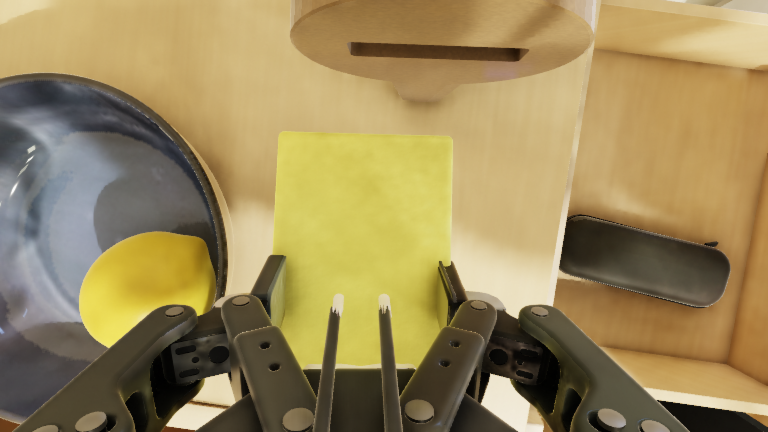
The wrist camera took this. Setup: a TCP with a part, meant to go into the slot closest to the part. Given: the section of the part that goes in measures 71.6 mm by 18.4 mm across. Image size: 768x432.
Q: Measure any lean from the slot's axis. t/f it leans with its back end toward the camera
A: true

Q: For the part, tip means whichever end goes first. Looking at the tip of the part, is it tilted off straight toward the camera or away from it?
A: Away

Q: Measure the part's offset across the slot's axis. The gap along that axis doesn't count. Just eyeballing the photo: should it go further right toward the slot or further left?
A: It should go further right.

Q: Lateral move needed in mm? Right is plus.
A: 28 mm

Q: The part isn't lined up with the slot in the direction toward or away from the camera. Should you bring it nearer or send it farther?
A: Nearer

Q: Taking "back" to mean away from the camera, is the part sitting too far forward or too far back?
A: too far back
